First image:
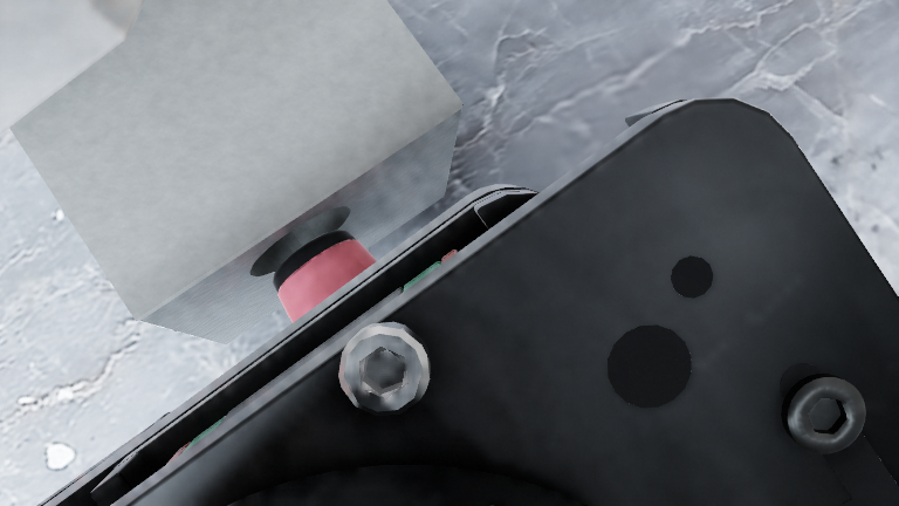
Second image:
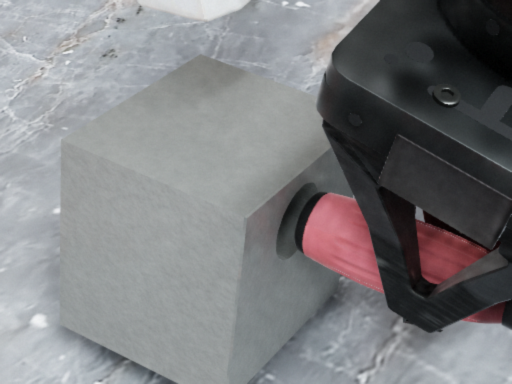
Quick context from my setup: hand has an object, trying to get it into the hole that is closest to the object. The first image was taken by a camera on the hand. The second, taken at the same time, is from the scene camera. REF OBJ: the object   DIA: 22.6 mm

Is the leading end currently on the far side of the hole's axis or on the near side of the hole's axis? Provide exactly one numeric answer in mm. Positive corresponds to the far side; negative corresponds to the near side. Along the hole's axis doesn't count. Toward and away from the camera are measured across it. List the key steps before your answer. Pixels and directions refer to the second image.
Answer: The second image: leading end at (305, 219), hole at (297, 221)
The first image: leading end at (306, 250), hole at (301, 241)
Let g be the gap along the axis, d the offset away from the second image's camera, and s the offset downward in the second image
s ≈ -1.5 mm
In the second image it looks 1.8 mm out along the axis: 0.94 g + 0.35 d = 1.8
In the first image it looks -0.2 mm across the axis (right is positive): 0.8 d - 0.6 s = -0.2
Solving: g = 2.4 mm, d = -1.4 mm
=> -1.4
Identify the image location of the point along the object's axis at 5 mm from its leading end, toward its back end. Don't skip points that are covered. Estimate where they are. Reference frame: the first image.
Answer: (320, 270)
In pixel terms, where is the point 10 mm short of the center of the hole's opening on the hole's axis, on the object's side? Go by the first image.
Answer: (328, 281)
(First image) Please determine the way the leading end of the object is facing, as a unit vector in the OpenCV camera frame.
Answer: [-0.59, -0.80, 0.12]
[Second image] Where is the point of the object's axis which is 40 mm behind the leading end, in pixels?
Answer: (432, 269)
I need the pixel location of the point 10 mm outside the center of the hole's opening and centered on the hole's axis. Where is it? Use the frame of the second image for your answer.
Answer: (327, 234)
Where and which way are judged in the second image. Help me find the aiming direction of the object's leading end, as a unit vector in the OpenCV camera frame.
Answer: [-0.86, -0.34, 0.39]
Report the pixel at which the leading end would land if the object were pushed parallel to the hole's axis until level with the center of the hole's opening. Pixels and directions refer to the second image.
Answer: (297, 215)
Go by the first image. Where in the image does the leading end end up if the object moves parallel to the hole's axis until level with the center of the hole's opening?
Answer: (299, 240)
